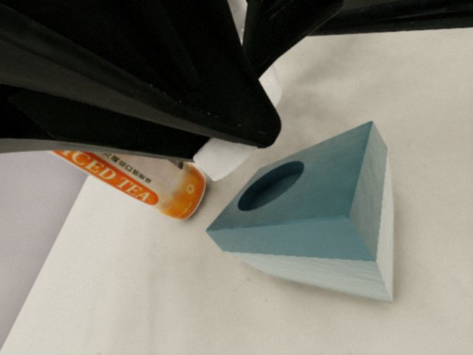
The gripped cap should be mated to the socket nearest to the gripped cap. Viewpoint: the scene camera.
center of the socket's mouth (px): (268, 184)
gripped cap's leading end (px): (238, 155)
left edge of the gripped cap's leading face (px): (212, 178)
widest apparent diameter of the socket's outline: 79 px
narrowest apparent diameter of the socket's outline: 26 px
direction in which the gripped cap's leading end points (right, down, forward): [0.67, 0.69, 0.26]
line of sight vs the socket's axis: 71 degrees
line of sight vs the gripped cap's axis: 79 degrees
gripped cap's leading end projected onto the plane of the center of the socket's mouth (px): (264, 189)

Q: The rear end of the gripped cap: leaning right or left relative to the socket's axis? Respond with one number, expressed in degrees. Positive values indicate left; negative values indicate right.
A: 6

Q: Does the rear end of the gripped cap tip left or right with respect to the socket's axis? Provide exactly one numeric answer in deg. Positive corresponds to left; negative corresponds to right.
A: 6

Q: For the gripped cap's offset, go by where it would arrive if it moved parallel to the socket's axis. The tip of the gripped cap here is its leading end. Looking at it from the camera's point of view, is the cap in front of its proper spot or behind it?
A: front

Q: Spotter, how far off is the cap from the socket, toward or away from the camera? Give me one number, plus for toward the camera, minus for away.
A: +2.3 mm
